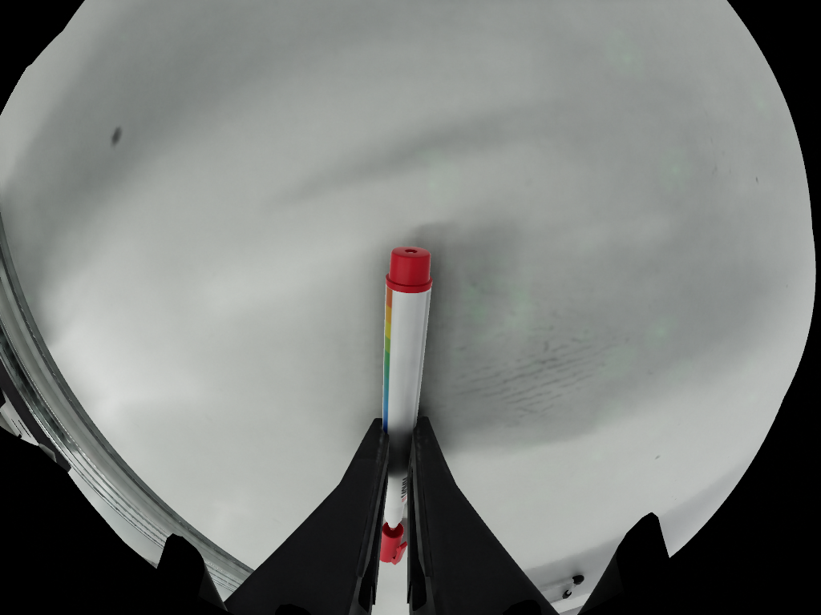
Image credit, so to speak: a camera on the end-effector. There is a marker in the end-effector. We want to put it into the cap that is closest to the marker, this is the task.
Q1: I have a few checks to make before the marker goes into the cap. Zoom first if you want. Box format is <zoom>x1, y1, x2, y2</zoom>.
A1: <zoom>330, 470, 430, 570</zoom>
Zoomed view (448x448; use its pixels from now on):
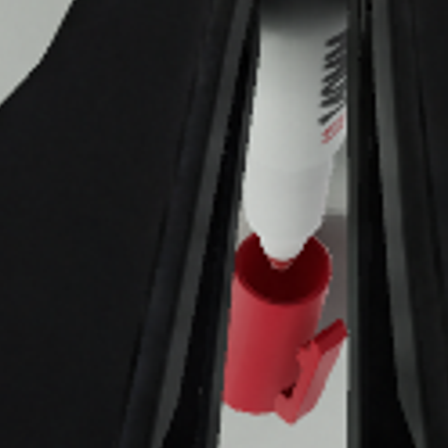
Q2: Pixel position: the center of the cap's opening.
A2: (283, 265)
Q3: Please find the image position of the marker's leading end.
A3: (281, 264)
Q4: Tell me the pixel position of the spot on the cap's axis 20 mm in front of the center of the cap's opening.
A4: (301, 189)
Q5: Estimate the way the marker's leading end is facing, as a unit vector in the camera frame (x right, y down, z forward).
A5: [-0.06, 0.89, 0.45]
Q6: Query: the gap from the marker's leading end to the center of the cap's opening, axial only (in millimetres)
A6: 0.9 mm
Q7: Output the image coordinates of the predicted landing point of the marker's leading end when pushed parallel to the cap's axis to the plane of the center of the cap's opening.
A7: (280, 267)
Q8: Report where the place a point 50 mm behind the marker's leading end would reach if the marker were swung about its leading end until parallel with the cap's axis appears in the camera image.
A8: (335, 31)
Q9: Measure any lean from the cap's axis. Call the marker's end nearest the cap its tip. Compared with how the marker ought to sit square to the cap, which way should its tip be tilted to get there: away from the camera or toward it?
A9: Toward it
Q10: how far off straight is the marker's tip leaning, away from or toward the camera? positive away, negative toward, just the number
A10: +2°
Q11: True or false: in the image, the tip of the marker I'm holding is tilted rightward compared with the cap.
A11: True
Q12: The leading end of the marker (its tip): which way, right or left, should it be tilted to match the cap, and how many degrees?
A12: Left, 4°
